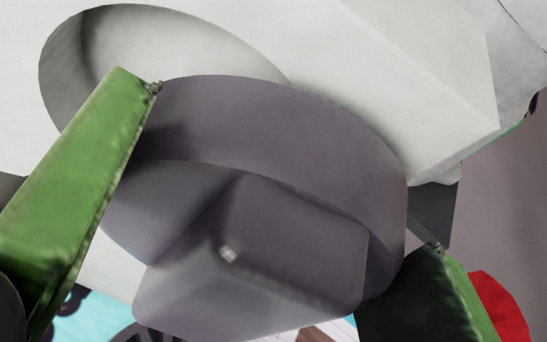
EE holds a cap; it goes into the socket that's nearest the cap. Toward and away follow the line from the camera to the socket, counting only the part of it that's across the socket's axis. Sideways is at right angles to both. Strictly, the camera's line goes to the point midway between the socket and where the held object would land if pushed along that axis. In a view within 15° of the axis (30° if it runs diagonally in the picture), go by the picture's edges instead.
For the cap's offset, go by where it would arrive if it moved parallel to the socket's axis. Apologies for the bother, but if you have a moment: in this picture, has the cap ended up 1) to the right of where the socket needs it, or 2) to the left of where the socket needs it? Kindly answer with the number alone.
1
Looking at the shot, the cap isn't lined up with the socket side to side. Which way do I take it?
Left
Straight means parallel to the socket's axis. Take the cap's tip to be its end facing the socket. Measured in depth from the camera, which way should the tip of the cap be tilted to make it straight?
Away from the camera
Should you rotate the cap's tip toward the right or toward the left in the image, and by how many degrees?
Toward the right, 2.1°
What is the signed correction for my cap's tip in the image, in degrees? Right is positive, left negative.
2.1°
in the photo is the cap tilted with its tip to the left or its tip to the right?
left
